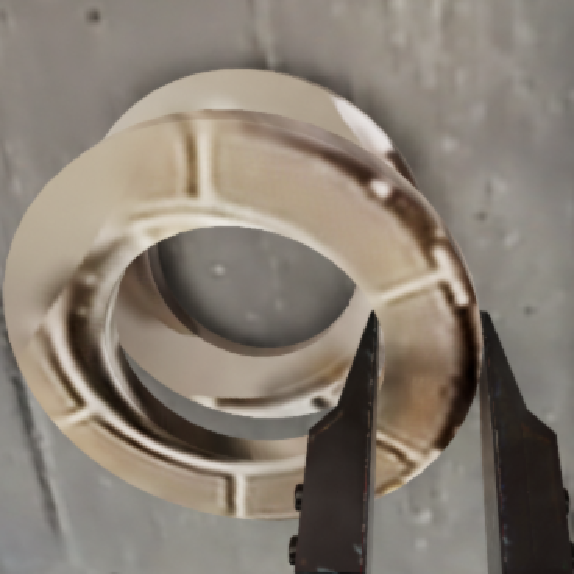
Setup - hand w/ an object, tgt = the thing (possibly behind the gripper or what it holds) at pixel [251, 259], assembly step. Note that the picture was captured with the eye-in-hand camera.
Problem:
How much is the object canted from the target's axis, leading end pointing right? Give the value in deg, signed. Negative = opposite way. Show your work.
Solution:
Leading end at (251, 337)
10 mm back along its center line: (242, 363)
If it were straight, that would be at (238, 356)
The difference has a component of 2.7 px right
At about 4.57 px/mm, that's 2.7 / 4.57 = 0.6 mm
Its rear end leans asin(0.6 / 10) = 3° that way, so its leading end points left
Answer: -3

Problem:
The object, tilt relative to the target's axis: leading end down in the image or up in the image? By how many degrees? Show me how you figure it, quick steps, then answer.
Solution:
Leading end at (251, 337)
10 mm back along its center line: (242, 363)
If it were straight, that would be at (238, 356)
The difference has a component of 7.8 px down in the image
At about 4.27 px/mm, that's 7.8 / 4.27 = 1.8 mm
Its rear end leans asin(1.8 / 10) = 10° that way, so its leading end points up in the image
Answer: Up, 10 degrees

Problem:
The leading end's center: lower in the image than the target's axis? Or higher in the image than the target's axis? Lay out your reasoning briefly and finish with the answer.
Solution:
Leading end at (251, 337), target at (251, 259)
Gap along the axis ≈ 44.5 mm
Pushed straight on, it lands at (294, 278)
Its miss has a component of 18.0 px down in the image
Scale that way ≈ 3.34 px/mm
Offset = 18.0 / 3.34 = 5.4 mm
Answer: Lower
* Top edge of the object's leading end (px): (221, 108)
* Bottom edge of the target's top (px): (263, 419)
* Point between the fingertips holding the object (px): (429, 314)
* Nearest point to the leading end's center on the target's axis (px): (196, 314)
